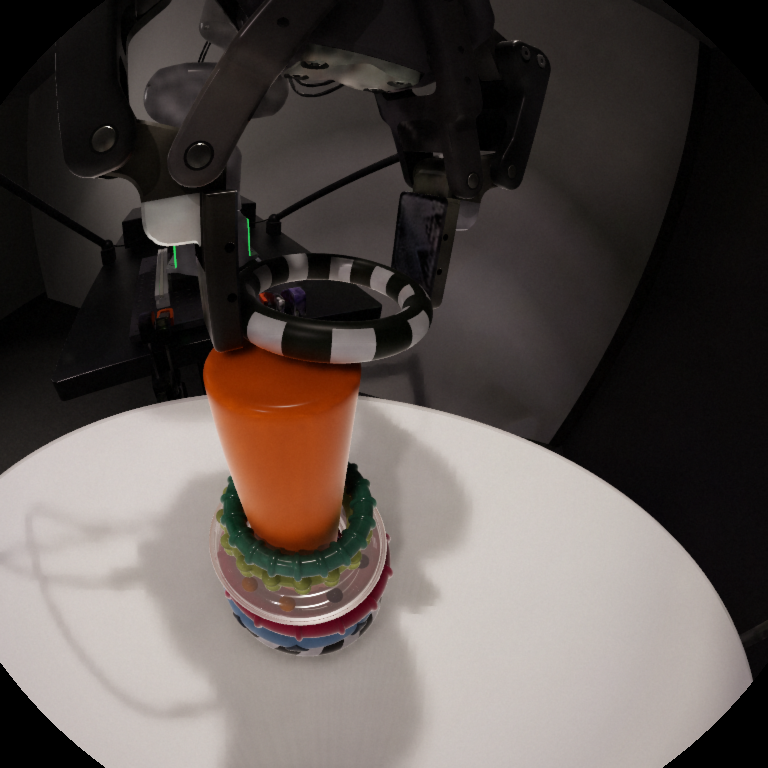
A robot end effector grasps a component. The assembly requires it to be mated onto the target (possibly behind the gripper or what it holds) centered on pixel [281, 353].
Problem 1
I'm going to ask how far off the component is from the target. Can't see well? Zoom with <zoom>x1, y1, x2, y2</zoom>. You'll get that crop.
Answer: <zoom>60, 110, 470, 520</zoom>
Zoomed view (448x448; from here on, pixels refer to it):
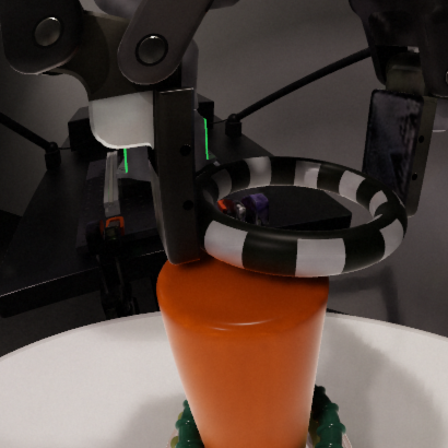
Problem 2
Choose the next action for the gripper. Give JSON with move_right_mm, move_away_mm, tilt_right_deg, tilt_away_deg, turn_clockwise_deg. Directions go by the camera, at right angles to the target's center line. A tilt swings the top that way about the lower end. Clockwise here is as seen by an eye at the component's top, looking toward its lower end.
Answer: {"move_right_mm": -12.2, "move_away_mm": -19.9, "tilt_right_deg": -1, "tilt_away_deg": 0, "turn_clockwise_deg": 0}
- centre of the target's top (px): [242, 266]
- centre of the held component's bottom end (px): [293, 218]
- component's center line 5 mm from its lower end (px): [294, 201]
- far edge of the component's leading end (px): [290, 181]
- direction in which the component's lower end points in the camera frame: [-0.17, 0.77, 0.61]
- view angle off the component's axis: 64°
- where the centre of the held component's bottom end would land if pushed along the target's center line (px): [292, 226]
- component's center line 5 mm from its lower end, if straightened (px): [294, 201]
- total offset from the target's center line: 23.4 mm
